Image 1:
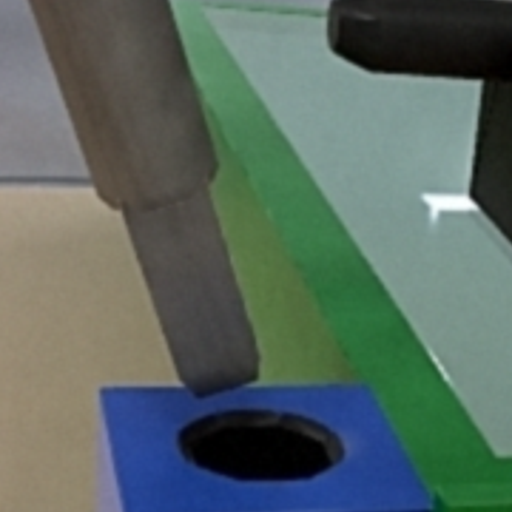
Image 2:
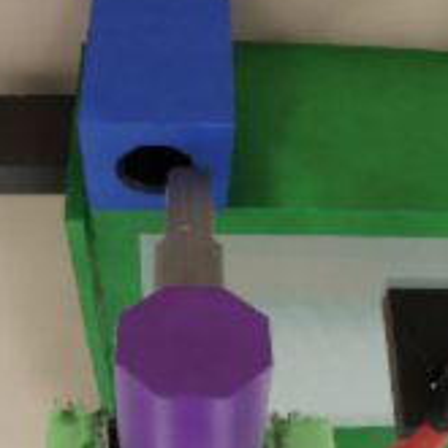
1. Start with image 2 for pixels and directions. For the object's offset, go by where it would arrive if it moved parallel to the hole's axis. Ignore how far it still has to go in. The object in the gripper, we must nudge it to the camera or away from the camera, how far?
Away from the camera, 2.9 mm.
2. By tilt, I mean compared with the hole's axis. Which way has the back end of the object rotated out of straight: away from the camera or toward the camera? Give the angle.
Toward the camera, 19°
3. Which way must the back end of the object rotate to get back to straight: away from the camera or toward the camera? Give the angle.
Away from the camera, 19°
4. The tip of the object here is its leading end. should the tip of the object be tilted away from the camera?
no
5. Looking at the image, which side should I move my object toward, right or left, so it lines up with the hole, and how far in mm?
Left, 6.2 mm
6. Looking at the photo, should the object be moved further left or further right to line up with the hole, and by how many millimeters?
Further left, 6.2 mm
